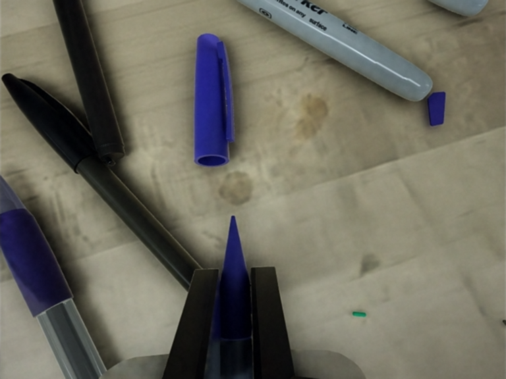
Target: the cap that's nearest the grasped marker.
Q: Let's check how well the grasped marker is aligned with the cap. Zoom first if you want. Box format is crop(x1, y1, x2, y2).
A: crop(130, 89, 420, 379)
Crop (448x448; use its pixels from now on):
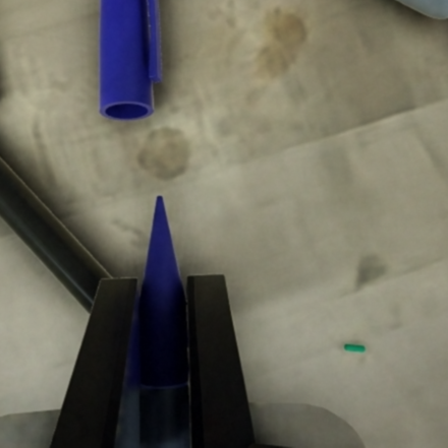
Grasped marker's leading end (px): (159, 195)
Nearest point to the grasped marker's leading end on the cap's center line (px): (129, 205)
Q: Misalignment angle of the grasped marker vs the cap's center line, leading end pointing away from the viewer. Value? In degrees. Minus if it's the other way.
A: -0.5
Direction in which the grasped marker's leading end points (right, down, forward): [-0.05, -0.97, 0.25]
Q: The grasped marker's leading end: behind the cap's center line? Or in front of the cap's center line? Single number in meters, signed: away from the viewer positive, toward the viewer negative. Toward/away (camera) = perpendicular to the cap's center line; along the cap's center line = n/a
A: -0.0095
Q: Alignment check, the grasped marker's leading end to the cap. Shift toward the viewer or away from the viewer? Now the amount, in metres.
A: Away, 0.0095 m
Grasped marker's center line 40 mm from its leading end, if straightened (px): (170, 433)
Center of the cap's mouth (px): (126, 111)
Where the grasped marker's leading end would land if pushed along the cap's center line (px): (155, 94)
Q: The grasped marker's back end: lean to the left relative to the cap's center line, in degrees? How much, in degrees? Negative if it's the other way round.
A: 0.9
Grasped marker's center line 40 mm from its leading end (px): (166, 433)
